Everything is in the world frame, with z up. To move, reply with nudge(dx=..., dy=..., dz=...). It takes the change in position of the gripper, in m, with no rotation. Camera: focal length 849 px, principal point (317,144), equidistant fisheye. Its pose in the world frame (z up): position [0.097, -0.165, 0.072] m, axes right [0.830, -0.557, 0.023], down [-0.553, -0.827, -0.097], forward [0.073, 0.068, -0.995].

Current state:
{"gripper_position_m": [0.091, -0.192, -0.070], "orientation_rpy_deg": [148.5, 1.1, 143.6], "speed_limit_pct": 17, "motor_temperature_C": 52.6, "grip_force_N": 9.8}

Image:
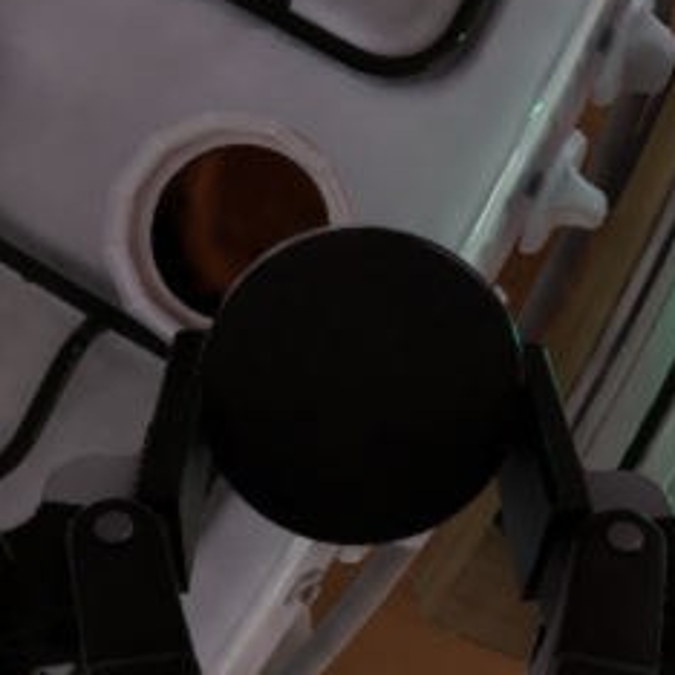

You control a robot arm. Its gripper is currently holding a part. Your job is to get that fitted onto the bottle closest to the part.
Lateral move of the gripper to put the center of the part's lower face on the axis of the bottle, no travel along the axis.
nudge(dx=-0.006, dy=0.031, dz=0.000)

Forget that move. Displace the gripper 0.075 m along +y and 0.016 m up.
nudge(dx=0.000, dy=0.075, dz=0.016)
